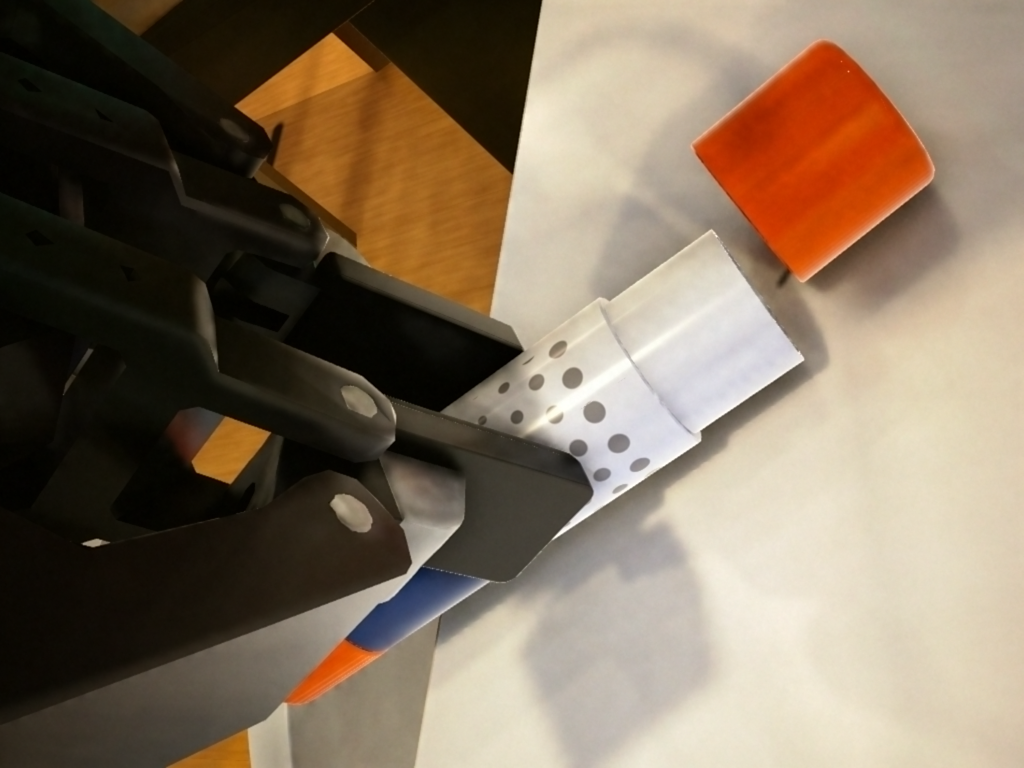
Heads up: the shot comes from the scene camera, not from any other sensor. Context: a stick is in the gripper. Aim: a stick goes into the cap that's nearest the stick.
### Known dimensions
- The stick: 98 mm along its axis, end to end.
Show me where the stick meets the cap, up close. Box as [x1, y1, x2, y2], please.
[480, 90, 950, 560]
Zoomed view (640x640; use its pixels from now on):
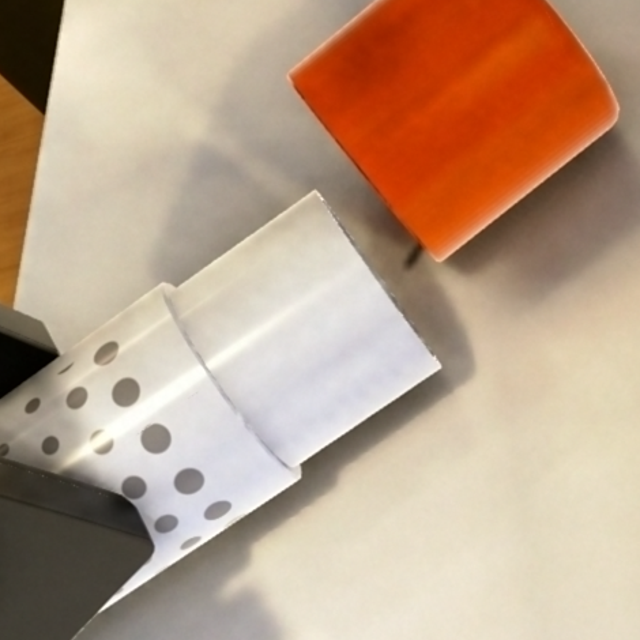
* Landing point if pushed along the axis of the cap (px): (421, 244)

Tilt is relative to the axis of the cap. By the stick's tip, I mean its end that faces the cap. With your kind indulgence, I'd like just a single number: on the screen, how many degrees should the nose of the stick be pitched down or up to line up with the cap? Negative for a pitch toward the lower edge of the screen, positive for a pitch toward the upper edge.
+3°

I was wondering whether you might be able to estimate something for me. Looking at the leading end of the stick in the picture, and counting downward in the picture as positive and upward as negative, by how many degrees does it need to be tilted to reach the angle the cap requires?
-3°

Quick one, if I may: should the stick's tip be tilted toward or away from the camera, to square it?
Toward

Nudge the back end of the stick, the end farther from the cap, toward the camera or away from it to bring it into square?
Away from it
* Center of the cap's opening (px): (361, 168)
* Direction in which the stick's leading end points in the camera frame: [0.79, -0.56, -0.24]

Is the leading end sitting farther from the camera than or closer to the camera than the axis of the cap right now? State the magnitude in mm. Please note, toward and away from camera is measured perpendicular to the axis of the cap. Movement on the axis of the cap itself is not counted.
Unclear from this view: probably between 13.0 mm closer and 4.0 mm farther. A closer look or another angle would help.
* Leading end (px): (378, 278)

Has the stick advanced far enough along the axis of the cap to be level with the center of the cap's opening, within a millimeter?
No
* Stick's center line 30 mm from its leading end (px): (154, 433)
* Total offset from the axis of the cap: 12.7 mm
